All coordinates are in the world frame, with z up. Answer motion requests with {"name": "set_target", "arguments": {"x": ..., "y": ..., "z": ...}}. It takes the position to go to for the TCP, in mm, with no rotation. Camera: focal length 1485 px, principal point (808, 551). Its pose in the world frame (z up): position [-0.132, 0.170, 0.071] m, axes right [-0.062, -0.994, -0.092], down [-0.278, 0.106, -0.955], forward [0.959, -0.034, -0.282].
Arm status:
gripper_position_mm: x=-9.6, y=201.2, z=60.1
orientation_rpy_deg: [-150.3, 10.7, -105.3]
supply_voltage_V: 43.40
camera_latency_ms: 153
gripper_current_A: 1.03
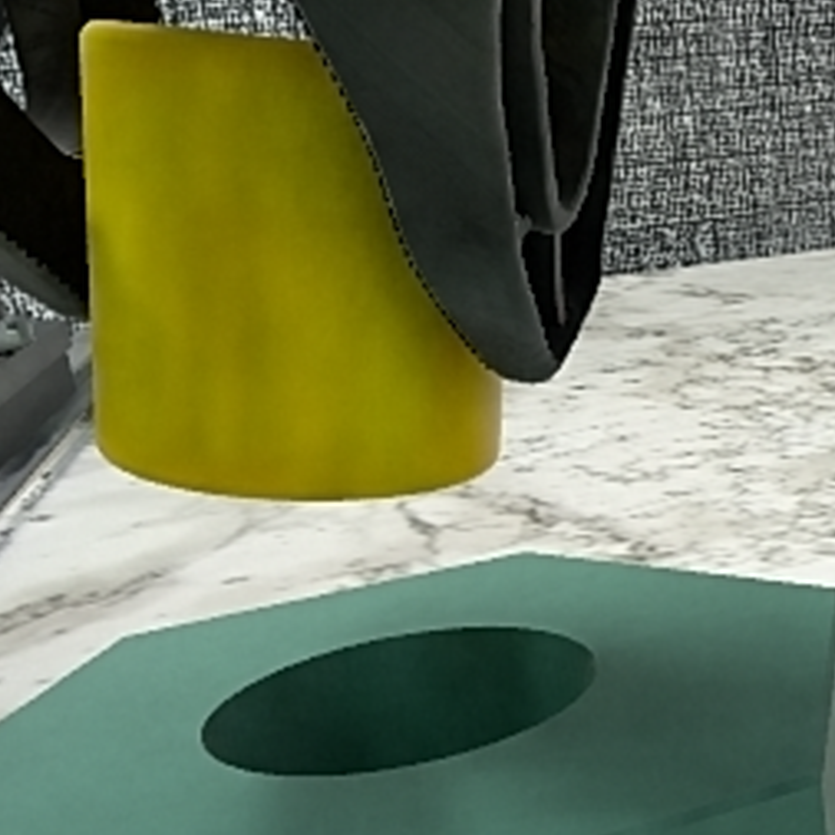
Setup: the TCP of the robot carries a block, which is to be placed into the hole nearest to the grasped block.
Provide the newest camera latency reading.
153 ms
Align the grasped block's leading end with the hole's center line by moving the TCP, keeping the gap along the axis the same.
{"name": "set_target", "arguments": {"x": -11.1, "y": 196.6, "z": 60.1}}
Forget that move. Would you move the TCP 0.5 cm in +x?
{"name": "set_target", "arguments": {"x": -4.6, "y": 201.2, "z": 60.1}}
